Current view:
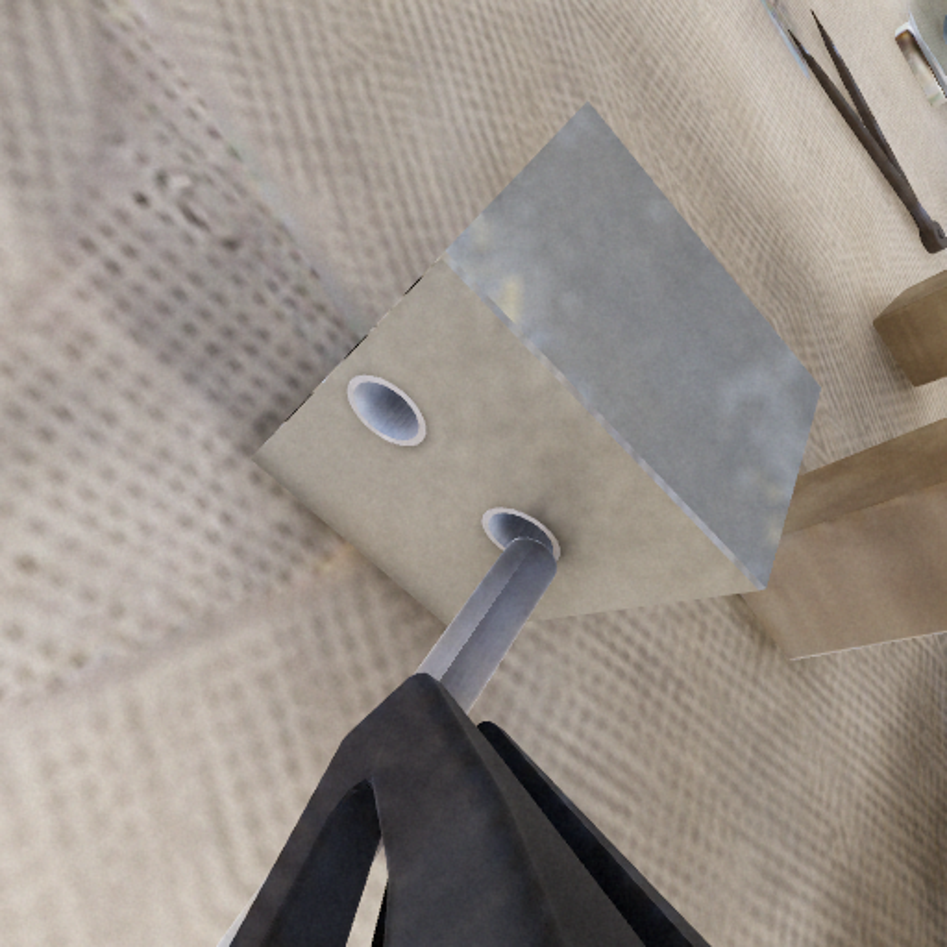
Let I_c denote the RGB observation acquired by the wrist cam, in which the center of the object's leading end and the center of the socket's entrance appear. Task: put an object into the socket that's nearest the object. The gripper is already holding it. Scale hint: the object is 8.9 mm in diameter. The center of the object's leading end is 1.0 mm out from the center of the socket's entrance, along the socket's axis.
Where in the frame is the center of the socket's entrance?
(520, 537)
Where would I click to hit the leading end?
(536, 553)
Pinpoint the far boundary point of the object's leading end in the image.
(528, 566)
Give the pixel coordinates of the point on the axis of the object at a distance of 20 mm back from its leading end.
(471, 648)
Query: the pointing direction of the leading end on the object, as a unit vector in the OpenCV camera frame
[0.52, -0.61, 0.60]
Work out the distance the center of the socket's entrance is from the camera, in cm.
10.6 cm
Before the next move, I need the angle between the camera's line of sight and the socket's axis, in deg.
60 degrees
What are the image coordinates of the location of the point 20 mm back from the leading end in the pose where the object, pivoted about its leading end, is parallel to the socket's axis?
(479, 659)
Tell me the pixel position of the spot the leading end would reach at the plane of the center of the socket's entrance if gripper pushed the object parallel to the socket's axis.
(538, 548)
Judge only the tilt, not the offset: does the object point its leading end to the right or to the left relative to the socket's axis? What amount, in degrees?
Right, 5 degrees
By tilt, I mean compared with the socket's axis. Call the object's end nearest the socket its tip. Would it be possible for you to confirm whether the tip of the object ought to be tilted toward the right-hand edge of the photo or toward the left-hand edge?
It ought to be tilted toward the left-hand edge.
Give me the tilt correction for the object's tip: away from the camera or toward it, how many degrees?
Toward the camera, 5°
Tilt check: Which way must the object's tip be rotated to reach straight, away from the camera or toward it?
The tip must be rotated 5° toward the camera.
